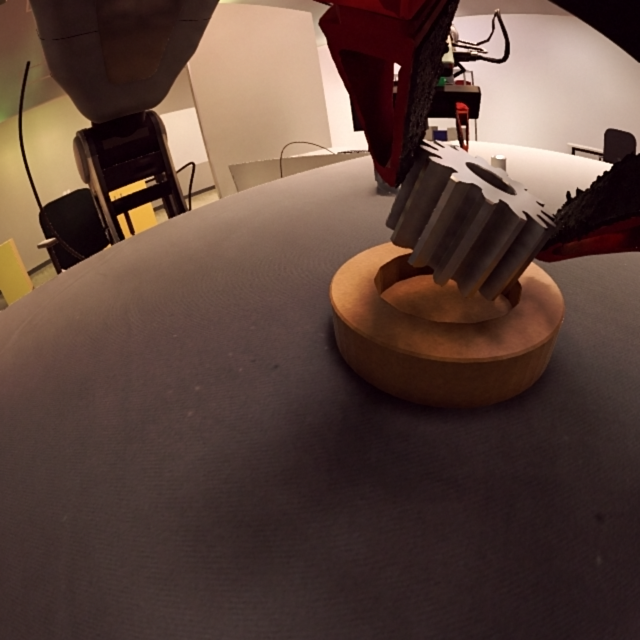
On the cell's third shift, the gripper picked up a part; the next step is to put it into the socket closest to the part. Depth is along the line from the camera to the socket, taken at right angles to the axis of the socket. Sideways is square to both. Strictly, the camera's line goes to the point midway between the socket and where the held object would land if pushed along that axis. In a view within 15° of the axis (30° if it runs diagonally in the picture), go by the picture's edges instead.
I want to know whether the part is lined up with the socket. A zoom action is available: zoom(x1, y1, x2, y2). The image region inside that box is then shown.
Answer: zoom(290, 140, 540, 390)
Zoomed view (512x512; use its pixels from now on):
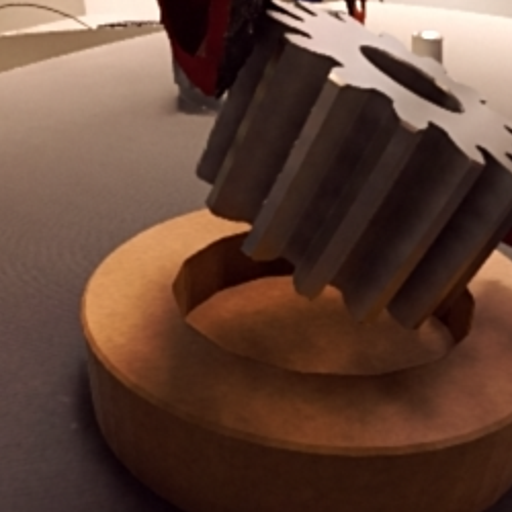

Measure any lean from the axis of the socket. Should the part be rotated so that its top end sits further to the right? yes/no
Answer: no

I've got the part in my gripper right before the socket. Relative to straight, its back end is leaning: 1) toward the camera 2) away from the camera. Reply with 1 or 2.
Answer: 1

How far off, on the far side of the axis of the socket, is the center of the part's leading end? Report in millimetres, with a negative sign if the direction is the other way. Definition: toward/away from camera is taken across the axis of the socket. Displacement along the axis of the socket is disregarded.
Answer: -0.8

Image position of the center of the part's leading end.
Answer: (329, 222)

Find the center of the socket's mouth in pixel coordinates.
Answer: (325, 284)

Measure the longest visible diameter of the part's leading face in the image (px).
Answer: 289 px

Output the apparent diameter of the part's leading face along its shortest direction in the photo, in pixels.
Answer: 130 px

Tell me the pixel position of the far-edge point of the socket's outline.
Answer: (328, 224)

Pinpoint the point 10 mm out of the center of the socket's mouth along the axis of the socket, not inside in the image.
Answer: (328, 224)

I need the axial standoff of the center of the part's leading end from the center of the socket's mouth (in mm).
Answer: 10.6 mm

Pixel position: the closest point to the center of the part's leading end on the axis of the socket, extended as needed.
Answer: (328, 220)

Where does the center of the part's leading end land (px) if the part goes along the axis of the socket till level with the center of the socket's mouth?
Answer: (325, 286)
